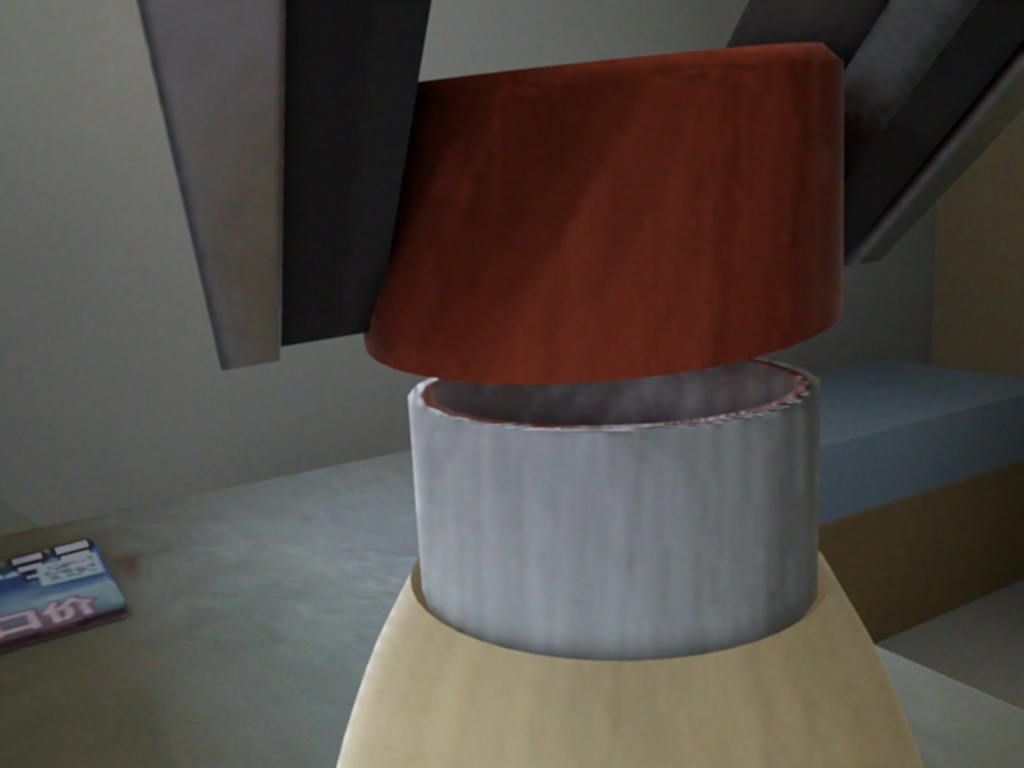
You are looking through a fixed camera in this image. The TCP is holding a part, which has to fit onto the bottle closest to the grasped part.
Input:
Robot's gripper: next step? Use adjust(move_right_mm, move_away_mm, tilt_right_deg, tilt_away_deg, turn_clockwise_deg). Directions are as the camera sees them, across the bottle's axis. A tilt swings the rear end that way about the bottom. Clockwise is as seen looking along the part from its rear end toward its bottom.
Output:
adjust(1.0, 1.9, 2, 6, 0)
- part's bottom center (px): x=597, y=314
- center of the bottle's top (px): x=610, y=382
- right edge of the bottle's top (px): x=818, y=376
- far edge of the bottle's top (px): x=608, y=349
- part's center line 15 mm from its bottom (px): x=583, y=135
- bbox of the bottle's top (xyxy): [407, 349, 818, 431]
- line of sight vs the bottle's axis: 79°
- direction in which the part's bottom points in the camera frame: [0.10, 0.95, 0.29]
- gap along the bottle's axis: 6.4 mm
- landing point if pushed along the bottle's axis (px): x=599, y=386
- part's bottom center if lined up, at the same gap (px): x=608, y=311
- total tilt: 6°
